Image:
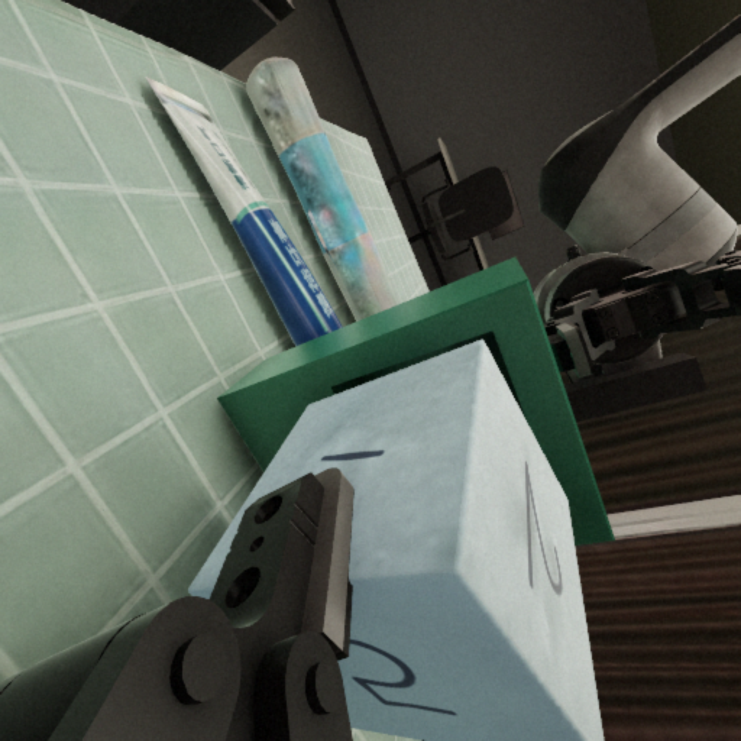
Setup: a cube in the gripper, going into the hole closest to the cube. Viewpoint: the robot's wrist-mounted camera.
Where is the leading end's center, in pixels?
(433, 450)
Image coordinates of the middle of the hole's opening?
(438, 434)
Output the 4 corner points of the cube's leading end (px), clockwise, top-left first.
(307, 404), (483, 337), (568, 499), (400, 523)
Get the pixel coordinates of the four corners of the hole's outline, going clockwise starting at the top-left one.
(330, 386), (492, 330), (550, 483), (397, 512)
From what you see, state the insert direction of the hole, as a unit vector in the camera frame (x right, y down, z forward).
[0.24, -0.41, 0.88]
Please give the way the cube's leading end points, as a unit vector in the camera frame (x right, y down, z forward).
[0.28, -0.55, 0.79]
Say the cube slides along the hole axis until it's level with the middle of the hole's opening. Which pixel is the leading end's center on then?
(438, 417)
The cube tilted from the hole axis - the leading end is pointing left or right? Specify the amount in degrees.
Right, 2°
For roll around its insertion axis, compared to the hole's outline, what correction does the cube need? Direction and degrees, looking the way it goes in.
Clockwise 5°
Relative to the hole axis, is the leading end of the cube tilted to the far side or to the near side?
Near side
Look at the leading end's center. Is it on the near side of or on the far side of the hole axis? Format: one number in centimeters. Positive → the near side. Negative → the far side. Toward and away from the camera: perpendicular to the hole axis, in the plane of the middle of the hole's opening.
0.82
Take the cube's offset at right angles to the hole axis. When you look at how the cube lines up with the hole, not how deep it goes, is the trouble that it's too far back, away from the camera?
No
